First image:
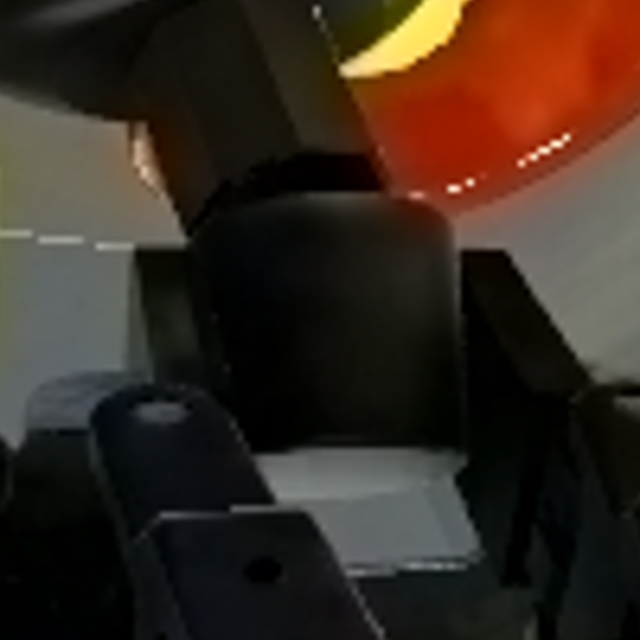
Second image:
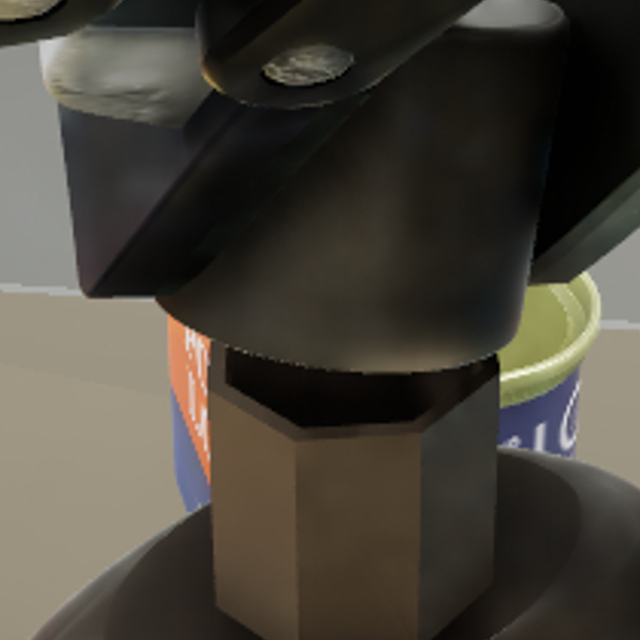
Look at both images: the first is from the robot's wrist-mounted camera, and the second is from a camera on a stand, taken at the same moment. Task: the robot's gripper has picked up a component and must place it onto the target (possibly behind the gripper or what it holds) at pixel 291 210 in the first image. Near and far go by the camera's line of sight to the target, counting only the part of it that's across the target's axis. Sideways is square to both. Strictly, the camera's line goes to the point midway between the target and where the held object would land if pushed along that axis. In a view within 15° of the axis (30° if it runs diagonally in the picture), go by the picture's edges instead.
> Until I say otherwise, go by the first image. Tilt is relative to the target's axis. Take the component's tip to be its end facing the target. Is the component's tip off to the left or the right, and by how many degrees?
The right, 17.9°

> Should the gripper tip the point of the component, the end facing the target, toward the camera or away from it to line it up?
Away from it

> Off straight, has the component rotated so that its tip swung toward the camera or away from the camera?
Toward the camera

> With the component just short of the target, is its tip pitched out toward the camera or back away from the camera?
Out toward the camera

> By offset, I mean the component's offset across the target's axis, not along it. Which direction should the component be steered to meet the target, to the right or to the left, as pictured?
It should be steered to the left.

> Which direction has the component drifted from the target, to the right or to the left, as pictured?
It has drifted to the right.
